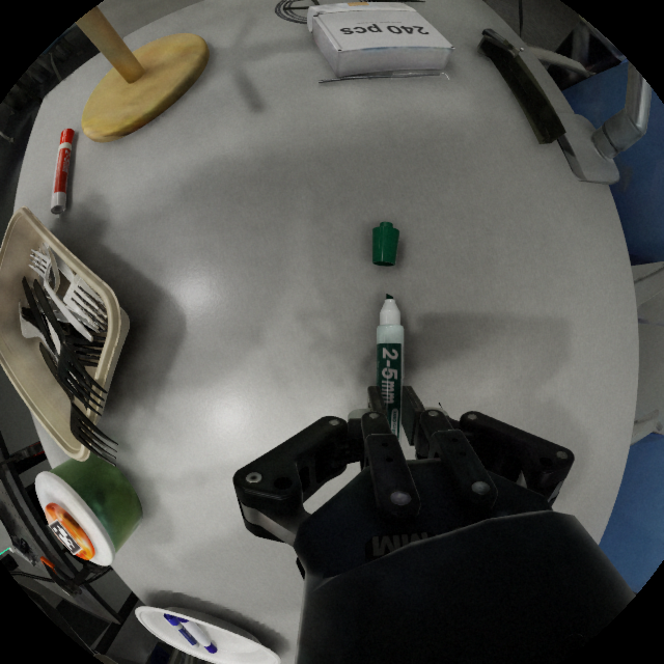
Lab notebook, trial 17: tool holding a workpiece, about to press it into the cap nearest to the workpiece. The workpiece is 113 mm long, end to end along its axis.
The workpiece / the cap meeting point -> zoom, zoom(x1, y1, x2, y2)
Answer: zoom(350, 250, 470, 370)
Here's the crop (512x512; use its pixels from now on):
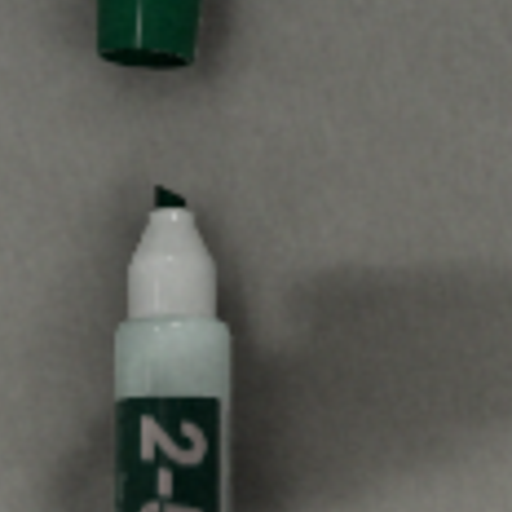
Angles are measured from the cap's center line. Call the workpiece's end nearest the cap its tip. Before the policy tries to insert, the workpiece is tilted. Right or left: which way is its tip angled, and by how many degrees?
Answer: Left, 5.8 degrees
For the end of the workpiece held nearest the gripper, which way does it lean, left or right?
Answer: right
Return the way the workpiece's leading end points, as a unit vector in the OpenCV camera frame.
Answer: [0.03, -0.99, 0.14]
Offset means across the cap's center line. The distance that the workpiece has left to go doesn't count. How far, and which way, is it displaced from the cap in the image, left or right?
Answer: 4.5 mm right
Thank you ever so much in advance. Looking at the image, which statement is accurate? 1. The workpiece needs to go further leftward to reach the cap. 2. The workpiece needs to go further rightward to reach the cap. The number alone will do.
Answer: 1
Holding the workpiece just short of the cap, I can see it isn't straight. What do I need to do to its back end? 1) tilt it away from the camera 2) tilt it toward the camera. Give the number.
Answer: 1
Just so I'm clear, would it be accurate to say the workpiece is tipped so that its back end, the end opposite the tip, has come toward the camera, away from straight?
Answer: Yes
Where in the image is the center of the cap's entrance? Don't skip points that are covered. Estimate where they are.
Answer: (145, 59)
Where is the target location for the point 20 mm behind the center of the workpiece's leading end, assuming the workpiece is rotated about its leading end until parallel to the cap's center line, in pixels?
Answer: (152, 314)
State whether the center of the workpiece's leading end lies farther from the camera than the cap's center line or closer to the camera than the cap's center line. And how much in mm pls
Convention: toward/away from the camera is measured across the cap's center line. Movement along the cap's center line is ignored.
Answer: Unclear from this view: somewhere between 0.0 mm and 14.0 mm farther. I'd look again from closer, or from another side.
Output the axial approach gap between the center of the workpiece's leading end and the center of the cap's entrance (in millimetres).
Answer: 19.0
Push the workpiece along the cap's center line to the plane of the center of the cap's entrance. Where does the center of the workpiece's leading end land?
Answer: (174, 64)
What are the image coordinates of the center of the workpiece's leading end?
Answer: (164, 184)
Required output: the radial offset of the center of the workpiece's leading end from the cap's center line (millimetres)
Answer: 5.0
